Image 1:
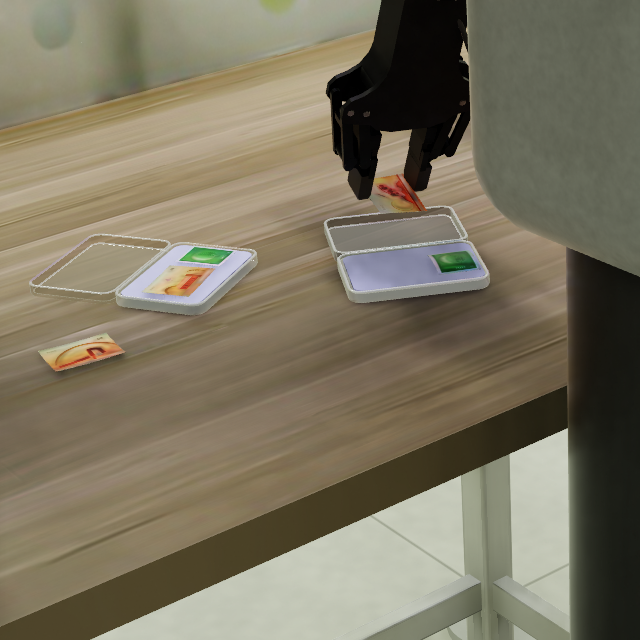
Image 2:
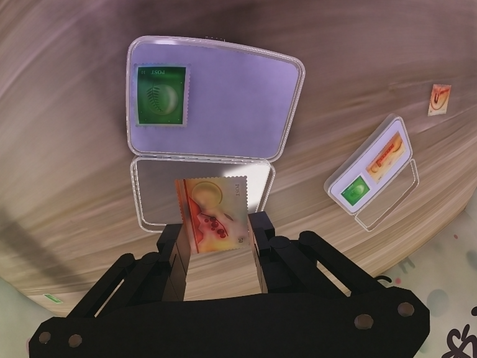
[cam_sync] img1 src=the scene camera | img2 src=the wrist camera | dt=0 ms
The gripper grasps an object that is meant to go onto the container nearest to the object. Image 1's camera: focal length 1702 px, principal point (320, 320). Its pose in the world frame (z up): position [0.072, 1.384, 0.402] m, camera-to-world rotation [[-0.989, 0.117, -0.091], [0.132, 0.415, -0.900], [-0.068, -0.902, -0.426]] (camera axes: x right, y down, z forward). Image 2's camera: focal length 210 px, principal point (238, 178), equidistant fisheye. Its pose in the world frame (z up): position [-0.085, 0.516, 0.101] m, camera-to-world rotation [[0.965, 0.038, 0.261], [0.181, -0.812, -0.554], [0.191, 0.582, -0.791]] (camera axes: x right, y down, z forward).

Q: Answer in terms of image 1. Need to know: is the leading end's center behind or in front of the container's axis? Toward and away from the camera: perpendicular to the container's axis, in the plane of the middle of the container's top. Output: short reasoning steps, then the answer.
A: Image 1: leading end at (391, 195), container at (403, 247)
Image 2: leading end at (215, 217), container at (206, 159)
Let g be the gap along the axis, d the offset away from image 1's camera, and s the offset to the right in image 1
s ≈ -5.1 mm
In image 1 it looks 31.1 mm out along the axis: 0.92 g + 0.39 d = 31.1
In image 2 it looks 26.3 mm out along the axis: 0.51 g + 0.8 d - 0.31 s = 26.3
Solving: g = 28.4 mm, d = 12.8 mm
Answer: behind
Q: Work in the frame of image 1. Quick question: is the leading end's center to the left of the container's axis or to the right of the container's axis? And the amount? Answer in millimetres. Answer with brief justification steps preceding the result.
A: Leading end at (391, 195), container at (403, 247)
Gap along the axis ≈ 28.3 mm
Pushed straight on, it lands at (394, 239)
Its miss has a component of 8.6 px to the left
Scale that way ≈ 1.67 px/mm
Offset = 8.6 / 1.67 = 5.1 mm
Answer: left, 5.1 mm
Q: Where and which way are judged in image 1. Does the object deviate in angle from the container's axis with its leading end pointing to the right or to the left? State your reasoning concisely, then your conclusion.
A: Leading end at (391, 195)
10 mm back along its center line: (393, 181)
If it were straight, that would be at (390, 180)
The difference has a component of 2.8 px to the right
At about 1.69 px/mm, that's 2.8 / 1.69 = 1.7 mm
Its back end leans asin(1.7 / 10) = 10° that way, so its leading end points to the left
Answer: left
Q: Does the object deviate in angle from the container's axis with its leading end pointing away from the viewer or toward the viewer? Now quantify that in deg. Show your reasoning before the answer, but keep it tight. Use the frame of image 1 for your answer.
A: If it were straight, the object would be seen about 69° from end-on
It's seen about 59° from end-on
Its back end leans 69 - 59 = 10° toward the viewer, so its leading end points away from the viewer
Answer: away, 10°
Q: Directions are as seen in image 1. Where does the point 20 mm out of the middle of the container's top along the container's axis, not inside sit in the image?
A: (401, 216)
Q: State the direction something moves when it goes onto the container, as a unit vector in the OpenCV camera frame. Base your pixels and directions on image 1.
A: [0.07, 0.90, 0.43]
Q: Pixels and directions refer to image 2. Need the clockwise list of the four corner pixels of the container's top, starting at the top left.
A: (128, 33), (309, 59), (255, 232), (140, 232)
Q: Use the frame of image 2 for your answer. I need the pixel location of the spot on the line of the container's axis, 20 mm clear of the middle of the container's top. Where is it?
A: (209, 182)
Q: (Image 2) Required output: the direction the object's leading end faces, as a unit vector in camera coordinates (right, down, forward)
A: [-0.09, -0.40, 0.91]
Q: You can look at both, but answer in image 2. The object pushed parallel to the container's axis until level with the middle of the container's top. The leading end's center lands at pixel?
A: (209, 180)
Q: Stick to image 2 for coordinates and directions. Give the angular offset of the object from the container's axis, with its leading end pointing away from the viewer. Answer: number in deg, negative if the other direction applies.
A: 13
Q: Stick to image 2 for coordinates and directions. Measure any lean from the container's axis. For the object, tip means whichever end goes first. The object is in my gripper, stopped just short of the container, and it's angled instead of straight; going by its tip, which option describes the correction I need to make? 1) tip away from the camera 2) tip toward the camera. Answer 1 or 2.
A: 2
